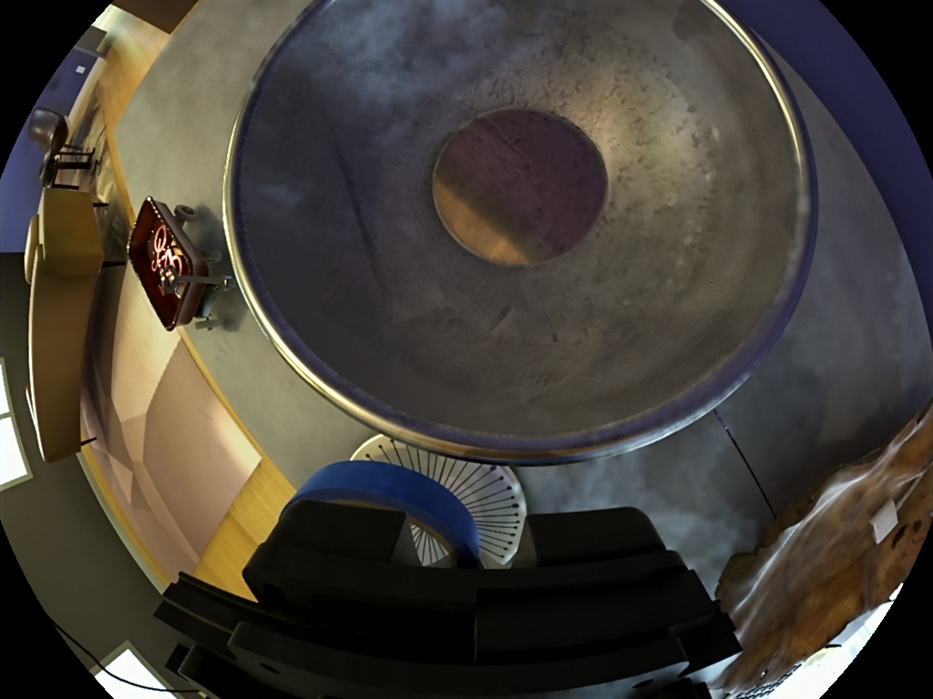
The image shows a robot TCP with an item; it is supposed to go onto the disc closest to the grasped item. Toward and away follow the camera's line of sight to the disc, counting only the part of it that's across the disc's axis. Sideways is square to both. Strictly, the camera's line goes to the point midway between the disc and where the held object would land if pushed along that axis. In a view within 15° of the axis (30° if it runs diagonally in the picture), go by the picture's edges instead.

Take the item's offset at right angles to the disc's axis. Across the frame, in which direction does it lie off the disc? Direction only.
left
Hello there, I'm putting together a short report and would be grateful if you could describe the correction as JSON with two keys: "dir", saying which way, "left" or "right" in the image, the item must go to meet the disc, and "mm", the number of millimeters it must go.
{"dir": "right", "mm": 13}
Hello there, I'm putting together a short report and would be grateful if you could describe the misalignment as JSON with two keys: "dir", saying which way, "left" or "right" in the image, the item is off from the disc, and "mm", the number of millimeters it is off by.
{"dir": "left", "mm": 13}
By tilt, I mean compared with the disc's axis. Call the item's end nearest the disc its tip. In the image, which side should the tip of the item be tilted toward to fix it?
Right
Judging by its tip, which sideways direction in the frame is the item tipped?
Left
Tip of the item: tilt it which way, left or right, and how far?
8.8° to the right
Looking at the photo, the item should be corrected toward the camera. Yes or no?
Yes
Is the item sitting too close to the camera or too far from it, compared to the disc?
Too far
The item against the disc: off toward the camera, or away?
away
